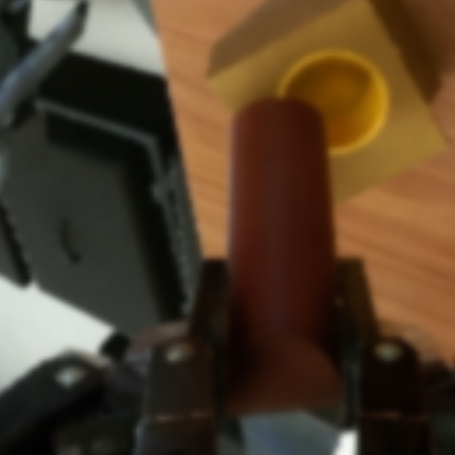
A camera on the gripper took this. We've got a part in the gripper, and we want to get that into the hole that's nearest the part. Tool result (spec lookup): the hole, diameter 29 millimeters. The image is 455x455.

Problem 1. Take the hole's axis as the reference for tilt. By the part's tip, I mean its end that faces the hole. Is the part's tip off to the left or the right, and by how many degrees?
The right, 4°

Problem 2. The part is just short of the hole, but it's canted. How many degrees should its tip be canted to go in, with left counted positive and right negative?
+4°

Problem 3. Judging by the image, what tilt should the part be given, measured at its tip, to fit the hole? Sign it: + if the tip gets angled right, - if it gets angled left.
-4°

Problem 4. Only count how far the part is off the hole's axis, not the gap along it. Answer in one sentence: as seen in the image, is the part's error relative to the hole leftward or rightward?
Its error is leftward.

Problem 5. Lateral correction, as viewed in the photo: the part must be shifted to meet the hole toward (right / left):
Right

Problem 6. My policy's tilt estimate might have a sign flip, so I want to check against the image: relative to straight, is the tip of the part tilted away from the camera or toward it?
The tip is tilted toward the camera.

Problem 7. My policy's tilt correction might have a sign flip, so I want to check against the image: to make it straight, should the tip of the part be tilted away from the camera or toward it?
The tip should be tilted away from the camera.

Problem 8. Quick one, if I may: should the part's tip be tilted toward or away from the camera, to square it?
Away
